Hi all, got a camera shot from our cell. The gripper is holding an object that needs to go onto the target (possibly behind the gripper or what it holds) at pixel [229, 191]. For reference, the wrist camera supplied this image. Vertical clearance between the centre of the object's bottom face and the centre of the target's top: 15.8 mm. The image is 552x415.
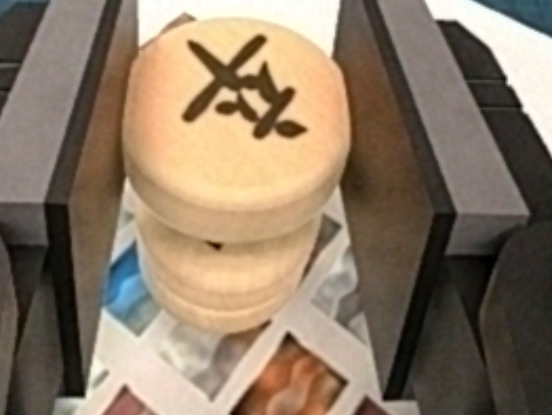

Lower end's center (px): [233, 146]
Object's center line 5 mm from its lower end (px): [235, 120]
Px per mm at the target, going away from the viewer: 6.8
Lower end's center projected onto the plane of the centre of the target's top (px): [225, 210]
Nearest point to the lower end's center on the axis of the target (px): [238, 126]
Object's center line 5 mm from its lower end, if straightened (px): [236, 122]

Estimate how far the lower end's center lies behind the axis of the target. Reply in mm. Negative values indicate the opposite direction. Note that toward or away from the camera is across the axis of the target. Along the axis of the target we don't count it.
-2.8

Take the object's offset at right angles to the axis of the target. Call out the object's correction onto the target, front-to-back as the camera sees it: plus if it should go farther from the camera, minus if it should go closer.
+2.8 mm

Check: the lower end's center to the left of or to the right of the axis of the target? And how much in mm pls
Left, 0.3 mm
